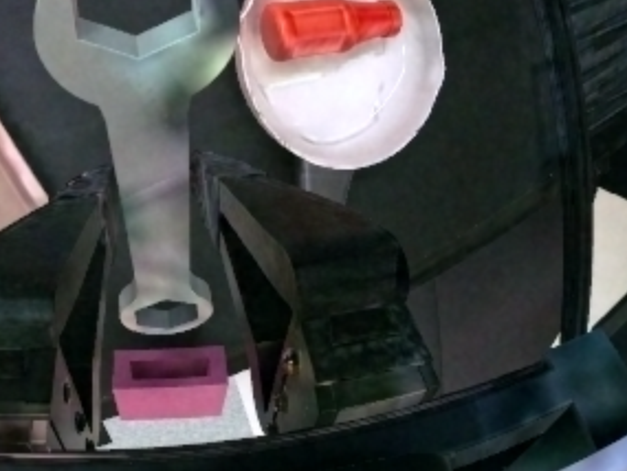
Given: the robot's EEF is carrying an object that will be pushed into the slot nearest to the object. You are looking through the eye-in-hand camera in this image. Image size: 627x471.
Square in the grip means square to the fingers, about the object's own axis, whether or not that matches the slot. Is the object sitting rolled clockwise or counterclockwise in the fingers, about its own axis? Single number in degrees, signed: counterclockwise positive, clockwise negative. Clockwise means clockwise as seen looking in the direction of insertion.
+1
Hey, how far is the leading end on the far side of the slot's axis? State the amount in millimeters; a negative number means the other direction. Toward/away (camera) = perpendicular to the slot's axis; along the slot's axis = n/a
+8.6
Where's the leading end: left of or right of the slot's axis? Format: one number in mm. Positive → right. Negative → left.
-0.9
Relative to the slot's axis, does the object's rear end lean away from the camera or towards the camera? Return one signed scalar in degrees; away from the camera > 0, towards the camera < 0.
-6
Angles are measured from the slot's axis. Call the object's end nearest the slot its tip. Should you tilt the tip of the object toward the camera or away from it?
toward
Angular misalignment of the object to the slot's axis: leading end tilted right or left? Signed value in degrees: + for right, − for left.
+1
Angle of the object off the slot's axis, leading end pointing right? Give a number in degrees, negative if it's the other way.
+1
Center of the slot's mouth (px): (170, 368)
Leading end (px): (167, 324)
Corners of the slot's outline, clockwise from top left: (129, 360), (209, 357), (211, 376), (129, 379)
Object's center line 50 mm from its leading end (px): (162, 265)
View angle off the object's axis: 24°
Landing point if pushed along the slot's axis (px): (167, 353)
